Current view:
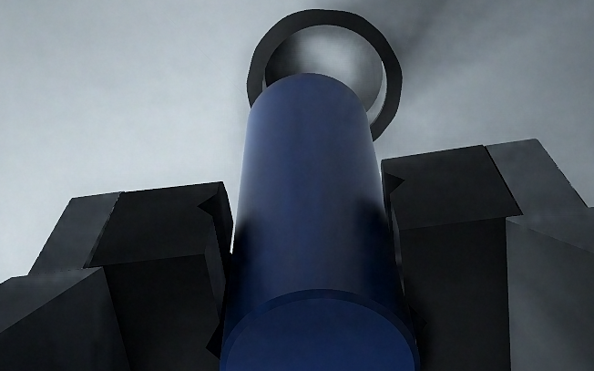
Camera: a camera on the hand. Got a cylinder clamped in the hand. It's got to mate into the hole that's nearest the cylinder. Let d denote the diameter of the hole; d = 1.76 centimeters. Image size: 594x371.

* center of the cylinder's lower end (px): x=307, y=129
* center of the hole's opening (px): x=324, y=87
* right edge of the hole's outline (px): x=387, y=87
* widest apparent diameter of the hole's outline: 125 px
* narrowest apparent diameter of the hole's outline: 121 px
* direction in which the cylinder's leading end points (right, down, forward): [0.01, -0.46, 0.89]

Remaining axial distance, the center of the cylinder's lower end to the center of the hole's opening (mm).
Unclear when looking along the axis: probably 6 to 19 mm. A side view would help.
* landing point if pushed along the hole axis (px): x=307, y=110

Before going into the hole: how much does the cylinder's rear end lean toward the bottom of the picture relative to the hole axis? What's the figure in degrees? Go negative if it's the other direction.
7

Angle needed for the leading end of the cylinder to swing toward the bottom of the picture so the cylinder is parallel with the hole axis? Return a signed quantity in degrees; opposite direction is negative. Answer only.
7

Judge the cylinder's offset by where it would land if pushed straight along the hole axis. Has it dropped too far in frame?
Yes

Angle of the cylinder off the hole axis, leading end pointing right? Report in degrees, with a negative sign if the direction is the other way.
-1
